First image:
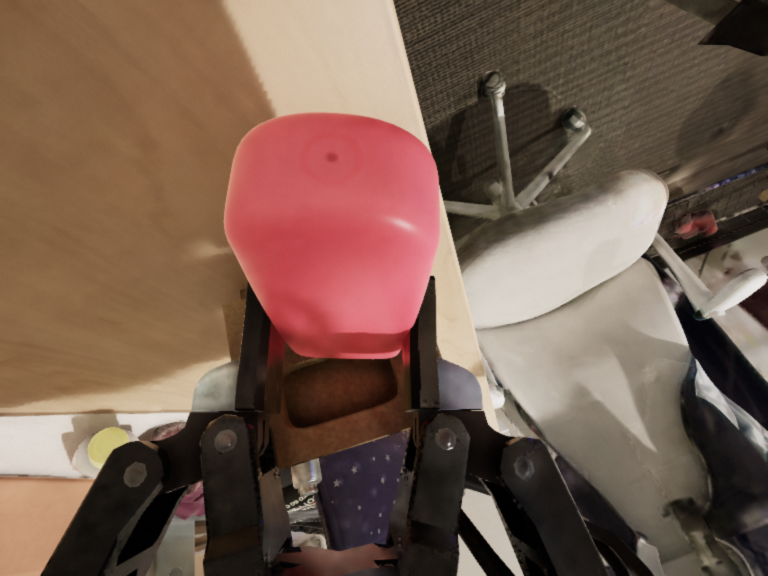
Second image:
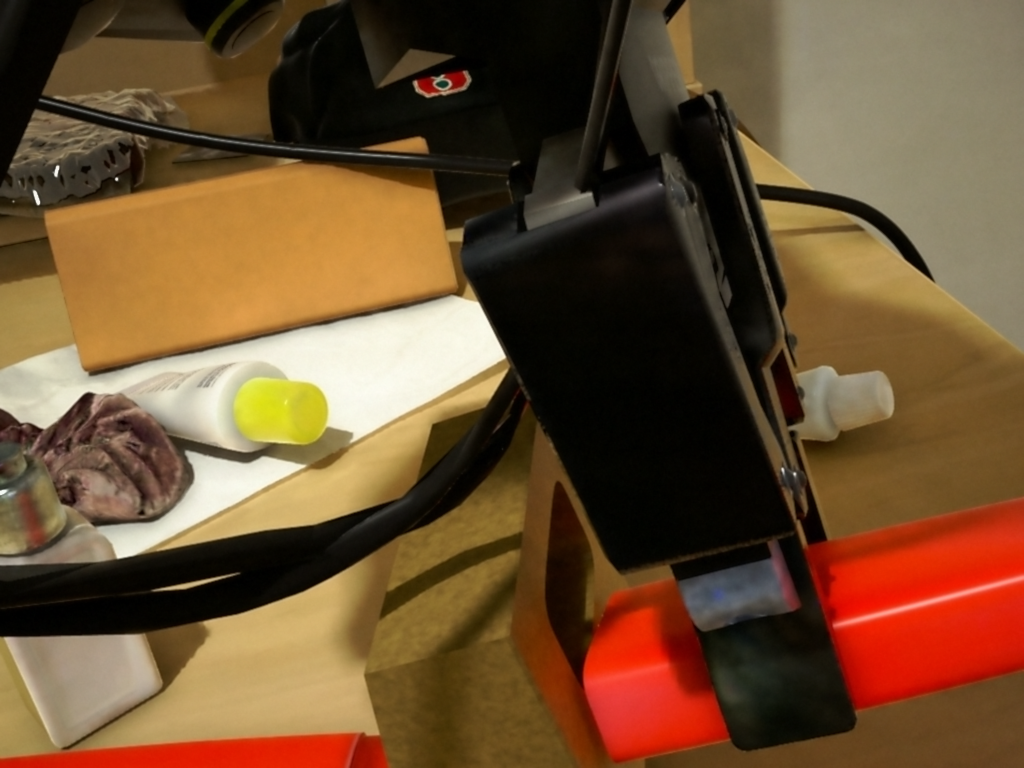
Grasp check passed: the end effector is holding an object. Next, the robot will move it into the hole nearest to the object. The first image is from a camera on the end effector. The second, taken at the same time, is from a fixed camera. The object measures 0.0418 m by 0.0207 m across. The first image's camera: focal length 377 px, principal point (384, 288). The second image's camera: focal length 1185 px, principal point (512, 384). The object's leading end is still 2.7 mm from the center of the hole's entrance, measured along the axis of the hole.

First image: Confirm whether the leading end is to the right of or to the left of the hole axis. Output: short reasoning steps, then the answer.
Leading end at (347, 331), hole at (337, 383)
Gap along the axis ≈ 2.7 mm
Pushed straight in, it lands at (347, 333)
Its miss has a component of 8.5 px to the right
Scale that way ≈ 2.59 px/mm
Offset = 8.5 / 2.59 = 3.3 mm
Answer: Right
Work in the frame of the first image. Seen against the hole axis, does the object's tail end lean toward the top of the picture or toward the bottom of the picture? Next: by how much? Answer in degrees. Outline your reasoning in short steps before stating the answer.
Leading end at (347, 331)
50 mm back along its center line: (343, 291)
If it were straight, that would be at (334, 289)
The difference has a component of 1.5 px toward the bottom of the picture
At about 3.58 px/mm, that's 1.5 / 3.58 = 0.4 mm
Its tail end leans asin(0.4 / 50) = 0° that way
Answer: 0°
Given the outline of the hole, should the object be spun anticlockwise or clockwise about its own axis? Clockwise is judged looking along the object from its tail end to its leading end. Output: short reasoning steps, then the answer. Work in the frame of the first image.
Across its leading end, its midline runs from (293, 330) to (400, 333)
Matched to the hole, that would run from (293, 346) to (398, 318)
So it's rolled about 17° clockwise
Answer: Anticlockwise
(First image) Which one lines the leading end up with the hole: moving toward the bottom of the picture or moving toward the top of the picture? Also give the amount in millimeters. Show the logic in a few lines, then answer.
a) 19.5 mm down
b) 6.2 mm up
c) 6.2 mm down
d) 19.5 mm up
Leading end at (347, 331), hole at (337, 383)
Gap along the axis ≈ 2.7 mm
Pushed straight in, it lands at (347, 333)
Its miss has a component of 50.5 px toward the top of the picture
Scale that way ≈ 2.59 px/mm
Offset = 50.5 / 2.59 = 19.5 mm
Answer: a
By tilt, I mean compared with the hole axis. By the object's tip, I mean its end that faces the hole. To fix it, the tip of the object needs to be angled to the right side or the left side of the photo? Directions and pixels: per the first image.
It needs to be angled to the right side.
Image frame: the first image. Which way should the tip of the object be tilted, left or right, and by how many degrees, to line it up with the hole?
Right, 3 degrees
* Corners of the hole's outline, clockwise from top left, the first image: (272, 370), (385, 337), (403, 398), (285, 434)
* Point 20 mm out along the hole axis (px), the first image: (331, 378)
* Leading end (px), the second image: (615, 671)
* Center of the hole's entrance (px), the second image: (571, 579)
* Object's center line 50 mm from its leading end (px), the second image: (871, 612)
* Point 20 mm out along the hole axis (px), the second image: (668, 553)
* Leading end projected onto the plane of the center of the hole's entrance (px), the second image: (602, 675)
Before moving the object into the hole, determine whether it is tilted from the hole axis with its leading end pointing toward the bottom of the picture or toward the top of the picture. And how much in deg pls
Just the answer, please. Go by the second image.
Up, 1°
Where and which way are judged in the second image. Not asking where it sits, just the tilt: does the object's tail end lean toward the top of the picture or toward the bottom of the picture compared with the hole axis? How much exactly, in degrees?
Down, 1°
